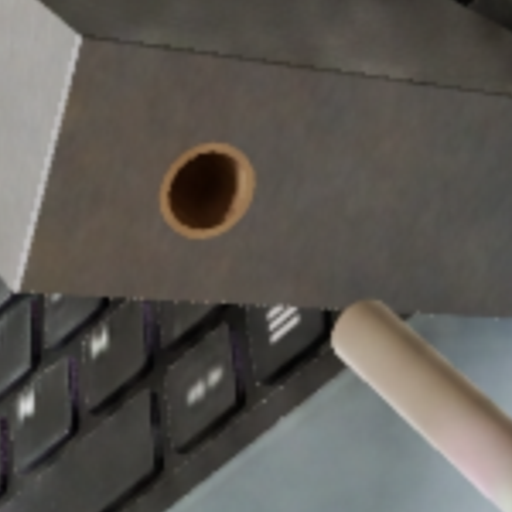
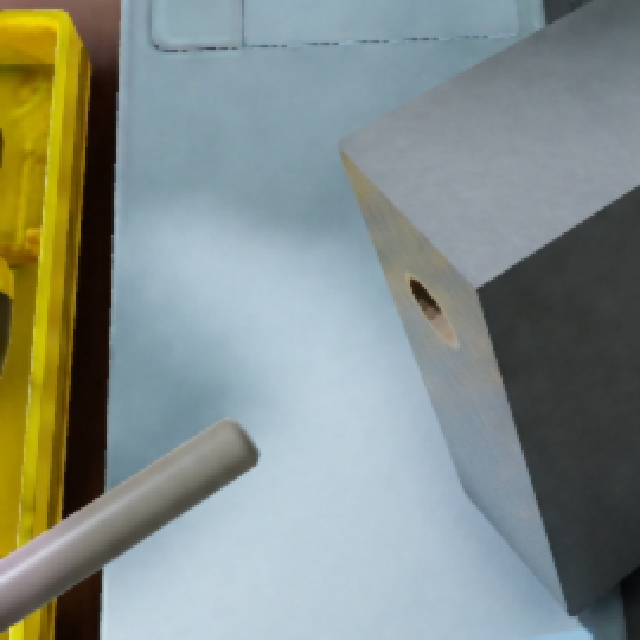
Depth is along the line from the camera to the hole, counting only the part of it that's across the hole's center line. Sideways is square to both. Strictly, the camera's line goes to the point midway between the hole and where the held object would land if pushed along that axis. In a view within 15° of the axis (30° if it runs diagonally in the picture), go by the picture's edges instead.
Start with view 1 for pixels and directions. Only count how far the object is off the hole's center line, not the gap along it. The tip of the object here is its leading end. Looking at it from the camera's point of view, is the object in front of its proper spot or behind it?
behind

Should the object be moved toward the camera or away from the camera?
toward the camera

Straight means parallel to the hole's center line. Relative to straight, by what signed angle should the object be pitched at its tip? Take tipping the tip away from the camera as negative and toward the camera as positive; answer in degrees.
-7°

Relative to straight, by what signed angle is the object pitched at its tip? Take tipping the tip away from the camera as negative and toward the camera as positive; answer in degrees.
+7°
